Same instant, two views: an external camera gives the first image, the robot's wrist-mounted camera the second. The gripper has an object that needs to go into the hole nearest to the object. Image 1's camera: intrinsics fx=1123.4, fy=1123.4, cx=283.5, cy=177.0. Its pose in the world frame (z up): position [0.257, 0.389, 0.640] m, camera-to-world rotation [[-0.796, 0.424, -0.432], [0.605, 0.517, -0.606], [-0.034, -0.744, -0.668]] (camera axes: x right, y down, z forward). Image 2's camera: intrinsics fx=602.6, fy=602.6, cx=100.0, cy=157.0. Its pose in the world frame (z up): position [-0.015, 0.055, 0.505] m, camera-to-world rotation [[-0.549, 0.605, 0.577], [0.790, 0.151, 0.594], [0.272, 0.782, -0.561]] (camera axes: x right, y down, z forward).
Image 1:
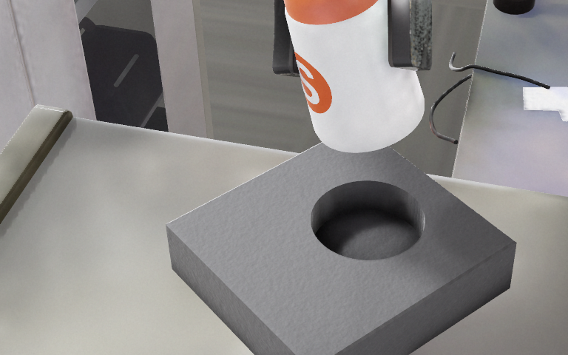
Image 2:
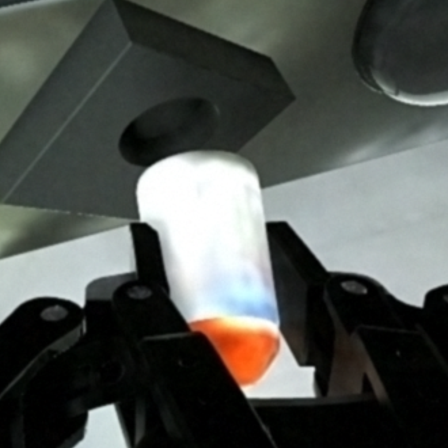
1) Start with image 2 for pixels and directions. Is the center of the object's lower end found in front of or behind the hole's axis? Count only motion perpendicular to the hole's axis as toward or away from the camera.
In front
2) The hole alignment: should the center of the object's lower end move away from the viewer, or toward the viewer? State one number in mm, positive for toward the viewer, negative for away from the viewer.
-15.1
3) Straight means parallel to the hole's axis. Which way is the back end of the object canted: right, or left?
It's canted left.
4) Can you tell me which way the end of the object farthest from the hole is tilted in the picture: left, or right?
Left
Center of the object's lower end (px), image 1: x=369, y=117
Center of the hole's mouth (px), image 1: x=367, y=218
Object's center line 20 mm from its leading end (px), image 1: x=355, y=65
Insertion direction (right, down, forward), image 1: [0.03, 0.74, 0.67]
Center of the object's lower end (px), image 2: x=195, y=181
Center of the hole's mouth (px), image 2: x=169, y=134
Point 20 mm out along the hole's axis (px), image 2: x=190, y=181
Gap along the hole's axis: 29.4 mm
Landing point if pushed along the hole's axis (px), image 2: x=162, y=108
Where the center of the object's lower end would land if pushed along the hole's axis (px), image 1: x=368, y=186
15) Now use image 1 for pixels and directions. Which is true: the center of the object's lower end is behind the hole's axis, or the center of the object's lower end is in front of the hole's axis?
Behind
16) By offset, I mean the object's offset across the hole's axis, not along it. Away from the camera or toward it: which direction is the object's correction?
Toward the camera.
